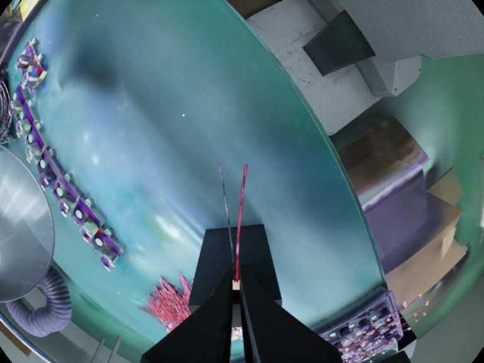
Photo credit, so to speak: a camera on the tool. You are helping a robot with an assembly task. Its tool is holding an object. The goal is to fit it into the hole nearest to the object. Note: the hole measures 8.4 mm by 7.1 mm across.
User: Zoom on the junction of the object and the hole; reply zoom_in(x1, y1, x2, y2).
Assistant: zoom_in(210, 210, 310, 310)
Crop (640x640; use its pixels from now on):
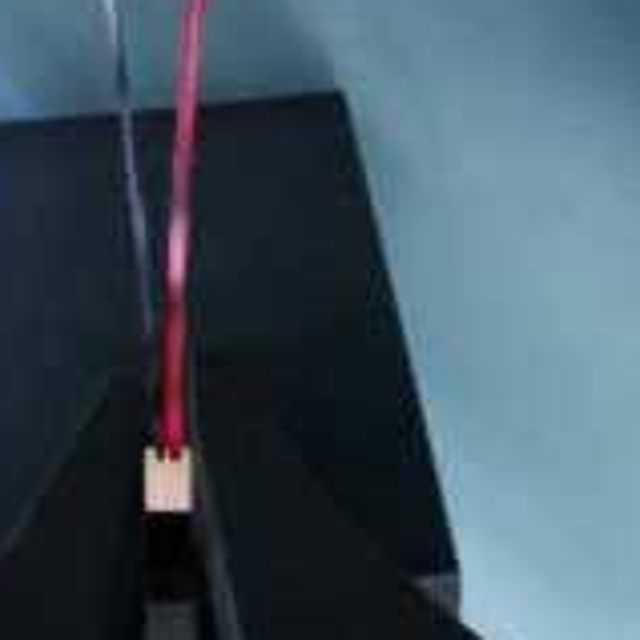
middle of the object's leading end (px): (169, 500)
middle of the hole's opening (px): (172, 540)
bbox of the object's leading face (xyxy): [145, 488, 193, 512]
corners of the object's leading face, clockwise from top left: (146, 488), (193, 488), (193, 512), (145, 512)
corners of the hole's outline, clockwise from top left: (128, 515), (216, 509), (218, 565), (126, 571)
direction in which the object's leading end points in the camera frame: [0.00, 0.96, 0.28]
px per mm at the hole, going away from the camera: 7.8
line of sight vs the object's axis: 43°
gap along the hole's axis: 3.9 mm
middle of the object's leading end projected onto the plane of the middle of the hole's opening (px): (174, 526)
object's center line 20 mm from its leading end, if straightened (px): (142, 344)
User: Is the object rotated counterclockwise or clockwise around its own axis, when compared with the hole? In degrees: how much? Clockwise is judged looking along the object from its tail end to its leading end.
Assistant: Can't tell exactly from this view: somewhere between 21° clockwise and 7° counterclockwise. A closer look or another angle would help.
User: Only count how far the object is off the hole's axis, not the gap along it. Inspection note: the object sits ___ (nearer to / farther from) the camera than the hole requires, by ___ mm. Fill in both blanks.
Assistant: Farther from, 1.7 mm
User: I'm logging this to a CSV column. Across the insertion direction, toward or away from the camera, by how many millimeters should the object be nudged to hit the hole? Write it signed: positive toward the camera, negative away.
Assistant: 1.7
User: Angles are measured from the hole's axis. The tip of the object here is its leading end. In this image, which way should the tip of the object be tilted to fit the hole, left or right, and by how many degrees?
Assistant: Right, 6 degrees
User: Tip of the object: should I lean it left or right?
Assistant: Right.
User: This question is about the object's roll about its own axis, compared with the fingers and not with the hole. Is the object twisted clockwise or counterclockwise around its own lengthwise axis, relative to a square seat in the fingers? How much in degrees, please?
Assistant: Can't tell exactly from this view: somewhere between 10° clockwise and 18° counterclockwise. I'd look again from closer, or from another side.
